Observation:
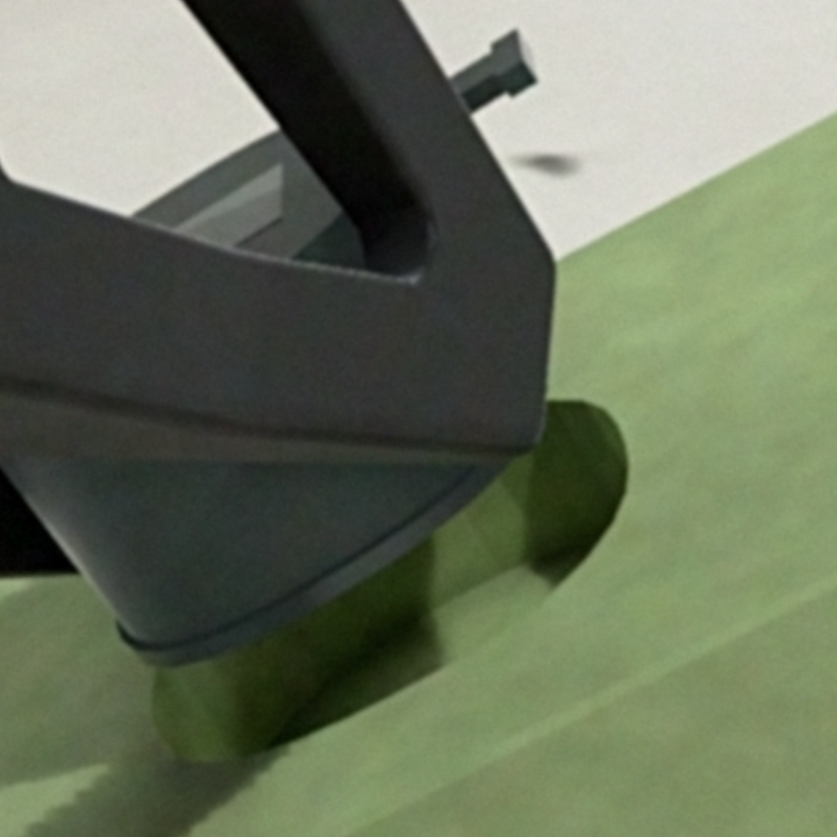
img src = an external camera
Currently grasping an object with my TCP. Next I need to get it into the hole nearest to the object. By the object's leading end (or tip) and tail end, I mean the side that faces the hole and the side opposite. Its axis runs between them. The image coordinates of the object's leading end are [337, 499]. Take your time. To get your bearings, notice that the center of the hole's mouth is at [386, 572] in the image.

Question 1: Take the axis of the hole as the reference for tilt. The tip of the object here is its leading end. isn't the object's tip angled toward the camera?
yes
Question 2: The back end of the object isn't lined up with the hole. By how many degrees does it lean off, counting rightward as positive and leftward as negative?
-2°
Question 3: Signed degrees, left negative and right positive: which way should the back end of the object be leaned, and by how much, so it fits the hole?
+2°
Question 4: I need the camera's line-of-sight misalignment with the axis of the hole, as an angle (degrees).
65°
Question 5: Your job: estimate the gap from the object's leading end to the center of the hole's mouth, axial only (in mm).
6.6 mm
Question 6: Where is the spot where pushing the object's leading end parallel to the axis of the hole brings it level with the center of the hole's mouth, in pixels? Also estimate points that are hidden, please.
[386, 574]
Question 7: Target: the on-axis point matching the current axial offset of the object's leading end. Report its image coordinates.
[337, 498]
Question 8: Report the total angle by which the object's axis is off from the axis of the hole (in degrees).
3°
